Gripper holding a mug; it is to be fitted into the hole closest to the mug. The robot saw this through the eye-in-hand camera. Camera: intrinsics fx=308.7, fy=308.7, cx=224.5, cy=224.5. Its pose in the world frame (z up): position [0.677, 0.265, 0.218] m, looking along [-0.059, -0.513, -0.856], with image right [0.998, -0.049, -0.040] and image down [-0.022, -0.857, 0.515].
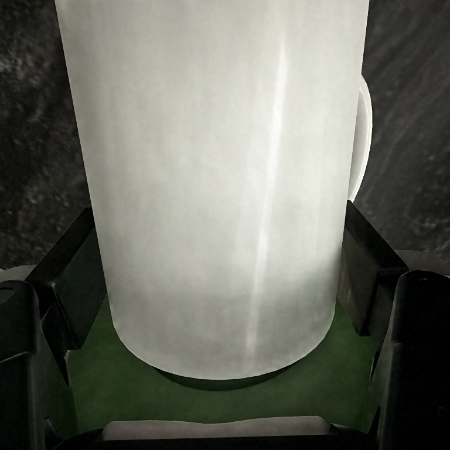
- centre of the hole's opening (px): (228, 301)
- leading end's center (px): (223, 301)
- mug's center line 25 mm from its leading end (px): (221, 231)
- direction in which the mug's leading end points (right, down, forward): [0.03, 0.94, 0.34]
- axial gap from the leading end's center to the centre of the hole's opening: 11.7 mm
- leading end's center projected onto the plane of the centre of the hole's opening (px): (229, 325)
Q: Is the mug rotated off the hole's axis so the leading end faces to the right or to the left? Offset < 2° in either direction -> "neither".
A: left
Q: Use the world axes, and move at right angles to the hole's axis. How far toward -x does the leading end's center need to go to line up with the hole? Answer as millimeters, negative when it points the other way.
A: 0.6
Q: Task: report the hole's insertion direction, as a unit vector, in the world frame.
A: [0.13, -0.99, 0.00]
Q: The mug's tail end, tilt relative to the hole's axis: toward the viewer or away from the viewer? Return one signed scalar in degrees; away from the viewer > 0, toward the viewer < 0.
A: 9.2
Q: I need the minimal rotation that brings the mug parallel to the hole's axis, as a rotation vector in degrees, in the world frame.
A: [11, 1, 8]
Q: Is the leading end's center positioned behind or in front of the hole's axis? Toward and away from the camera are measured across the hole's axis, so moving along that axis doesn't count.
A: in front
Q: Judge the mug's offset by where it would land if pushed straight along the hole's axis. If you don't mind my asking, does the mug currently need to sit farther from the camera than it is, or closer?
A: farther
